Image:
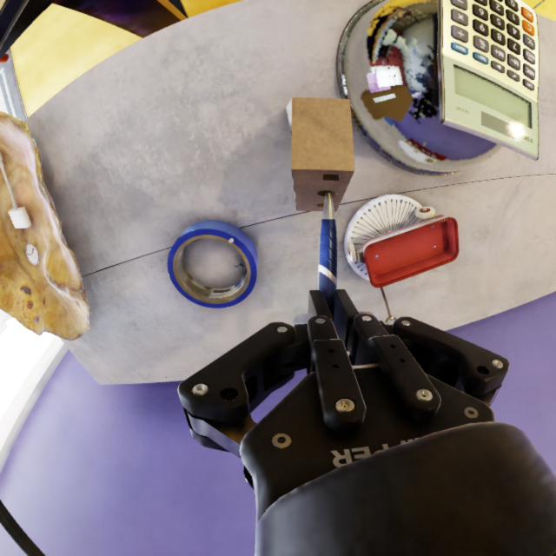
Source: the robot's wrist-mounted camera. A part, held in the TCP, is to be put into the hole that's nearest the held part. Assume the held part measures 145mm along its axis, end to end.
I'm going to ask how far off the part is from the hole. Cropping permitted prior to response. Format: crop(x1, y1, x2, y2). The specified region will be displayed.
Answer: crop(270, 180, 370, 280)
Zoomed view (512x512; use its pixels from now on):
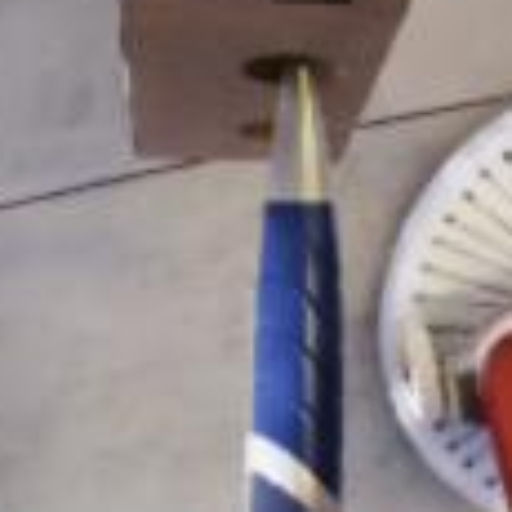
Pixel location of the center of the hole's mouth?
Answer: [293, 70]
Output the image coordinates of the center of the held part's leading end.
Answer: [298, 67]
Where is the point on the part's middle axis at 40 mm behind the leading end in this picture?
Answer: [296, 412]
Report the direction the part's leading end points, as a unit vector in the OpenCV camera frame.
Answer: [-0.01, -0.98, -0.20]
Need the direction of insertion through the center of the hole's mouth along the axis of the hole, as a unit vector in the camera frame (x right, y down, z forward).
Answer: [0.03, -1.00, 0.00]
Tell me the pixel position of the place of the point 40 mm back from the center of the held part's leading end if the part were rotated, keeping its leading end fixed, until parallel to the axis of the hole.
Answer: [296, 414]
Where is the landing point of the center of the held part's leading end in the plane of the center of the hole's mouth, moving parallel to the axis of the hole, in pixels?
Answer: [298, 56]
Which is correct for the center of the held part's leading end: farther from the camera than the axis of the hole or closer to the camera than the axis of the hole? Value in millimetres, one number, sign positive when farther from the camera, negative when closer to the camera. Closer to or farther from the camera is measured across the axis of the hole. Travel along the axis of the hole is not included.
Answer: -5.3
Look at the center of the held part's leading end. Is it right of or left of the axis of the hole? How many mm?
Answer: right, 0.5 mm
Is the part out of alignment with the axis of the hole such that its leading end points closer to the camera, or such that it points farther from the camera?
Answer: closer
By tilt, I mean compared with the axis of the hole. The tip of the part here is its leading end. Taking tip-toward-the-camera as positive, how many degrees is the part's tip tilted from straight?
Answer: 12 degrees
